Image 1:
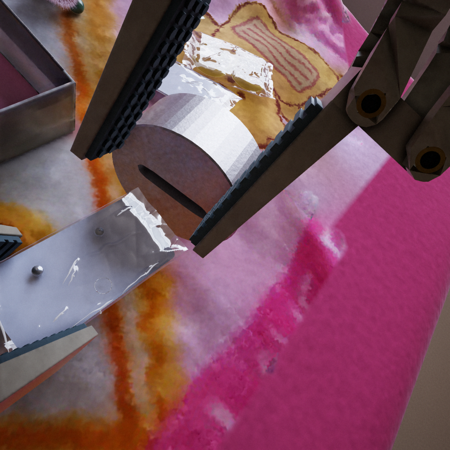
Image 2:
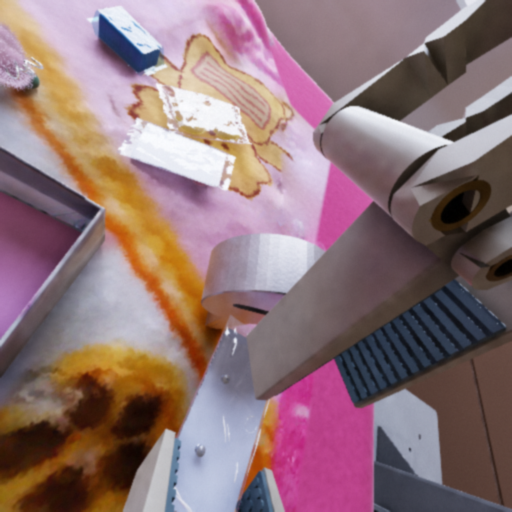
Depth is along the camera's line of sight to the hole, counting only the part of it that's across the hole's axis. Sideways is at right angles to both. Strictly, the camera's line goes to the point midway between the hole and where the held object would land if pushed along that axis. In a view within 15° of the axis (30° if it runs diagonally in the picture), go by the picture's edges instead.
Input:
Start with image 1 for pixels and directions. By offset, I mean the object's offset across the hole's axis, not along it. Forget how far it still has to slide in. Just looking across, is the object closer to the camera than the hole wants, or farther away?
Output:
farther away
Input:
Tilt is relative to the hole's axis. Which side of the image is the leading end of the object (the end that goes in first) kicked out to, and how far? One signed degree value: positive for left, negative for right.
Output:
-17°
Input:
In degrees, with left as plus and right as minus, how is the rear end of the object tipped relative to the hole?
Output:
+17°
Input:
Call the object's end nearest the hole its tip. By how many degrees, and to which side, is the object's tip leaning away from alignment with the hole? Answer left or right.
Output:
17 degrees, right
